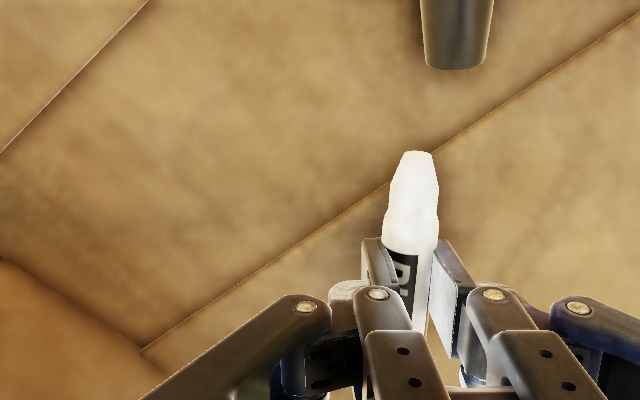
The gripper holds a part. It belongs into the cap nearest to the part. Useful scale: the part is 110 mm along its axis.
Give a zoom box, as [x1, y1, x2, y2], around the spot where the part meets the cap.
[170, 0, 530, 360]
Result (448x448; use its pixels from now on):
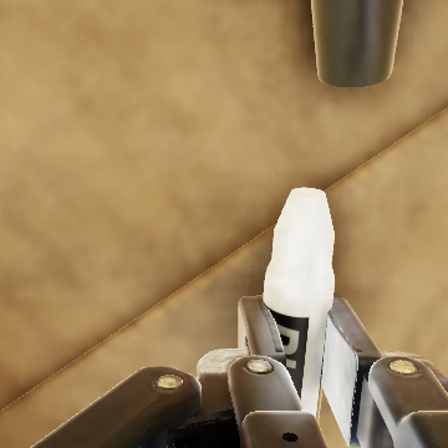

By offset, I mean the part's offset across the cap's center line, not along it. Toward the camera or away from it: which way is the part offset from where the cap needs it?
Toward

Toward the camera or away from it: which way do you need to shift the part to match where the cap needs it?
Away

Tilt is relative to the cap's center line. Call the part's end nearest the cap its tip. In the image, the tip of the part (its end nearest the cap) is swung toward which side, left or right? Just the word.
right

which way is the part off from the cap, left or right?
left

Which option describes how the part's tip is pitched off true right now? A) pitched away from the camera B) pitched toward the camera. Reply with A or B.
A

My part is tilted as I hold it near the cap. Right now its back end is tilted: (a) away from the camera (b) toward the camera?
b
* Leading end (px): (308, 192)
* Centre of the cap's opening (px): (354, 74)
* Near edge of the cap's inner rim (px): (355, 86)
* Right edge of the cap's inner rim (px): (390, 73)
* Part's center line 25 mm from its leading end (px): (298, 287)
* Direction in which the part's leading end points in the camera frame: [0.02, -0.92, -0.40]
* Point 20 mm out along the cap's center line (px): (351, 159)
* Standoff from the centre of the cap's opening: 26 mm
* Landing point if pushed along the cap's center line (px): (307, 83)
